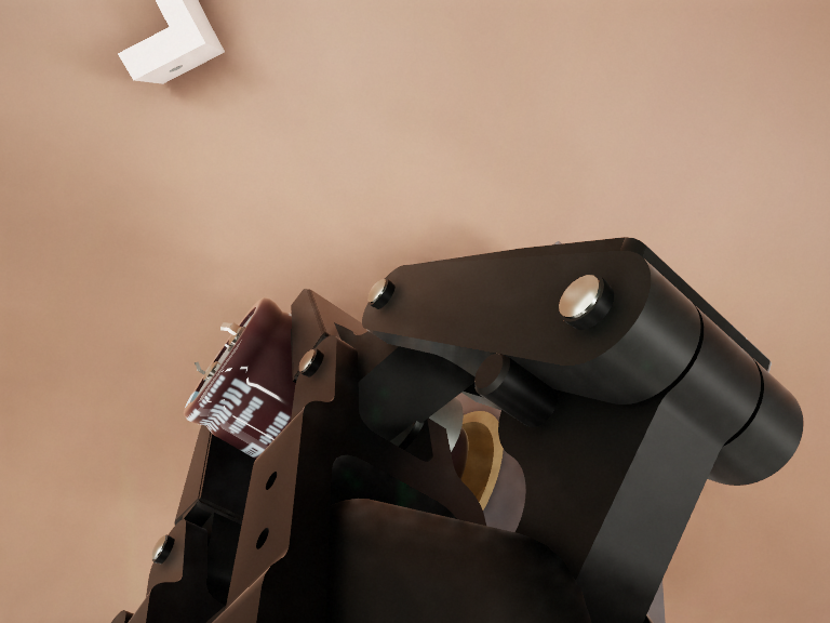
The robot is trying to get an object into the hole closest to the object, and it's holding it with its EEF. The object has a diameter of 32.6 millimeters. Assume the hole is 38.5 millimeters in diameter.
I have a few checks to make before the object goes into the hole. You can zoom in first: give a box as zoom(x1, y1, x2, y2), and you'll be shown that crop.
zoom(130, 223, 530, 623)
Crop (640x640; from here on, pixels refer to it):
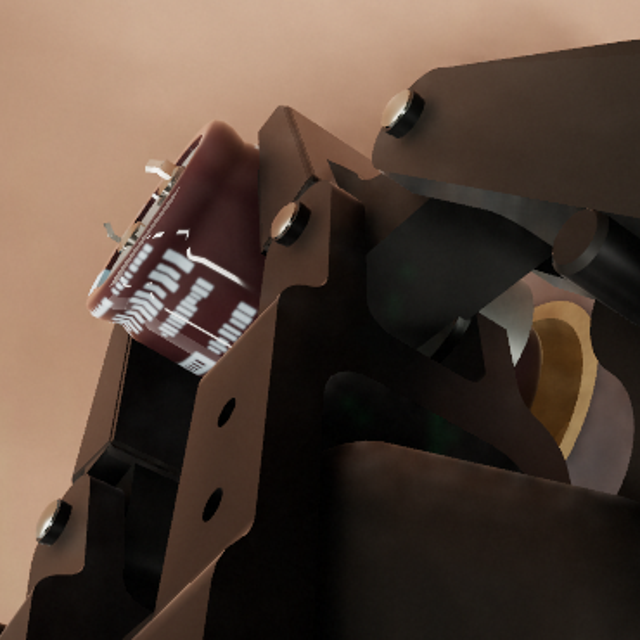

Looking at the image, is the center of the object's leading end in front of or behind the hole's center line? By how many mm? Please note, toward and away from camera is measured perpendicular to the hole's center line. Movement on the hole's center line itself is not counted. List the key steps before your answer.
Leading end at (479, 413), hole at (499, 424)
Gap along the axis ≈ 2.3 mm
Pushed straight in, it lands at (490, 420)
Its miss has a component of 9.6 px away from the viewer
Scale that way ≈ 2.86 px/mm
Offset = 9.6 / 2.86 = 3.4 mm
Final answer: Behind, 3.4 mm

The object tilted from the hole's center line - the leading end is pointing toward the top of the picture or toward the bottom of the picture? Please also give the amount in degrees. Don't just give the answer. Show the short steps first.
Leading end at (479, 413)
50 mm back along its center line: (213, 248)
If it were straight, that would be at (216, 243)
The difference has a component of 5.9 px toward the bottom of the picture
At about 7.02 px/mm, that's 5.9 / 7.02 = 0.8 mm
Its tail end leans asin(0.8 / 50) = 1° that way, so its leading end points toward the top of the picture
Final answer: Up, 1°
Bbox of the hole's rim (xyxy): [423, 318, 582, 544]
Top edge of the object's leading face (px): (530, 324)
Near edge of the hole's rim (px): (552, 459)
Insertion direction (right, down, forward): [0.78, 0.57, 0.27]
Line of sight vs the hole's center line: 63°
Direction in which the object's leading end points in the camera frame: [0.78, 0.56, 0.28]
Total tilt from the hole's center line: 1°
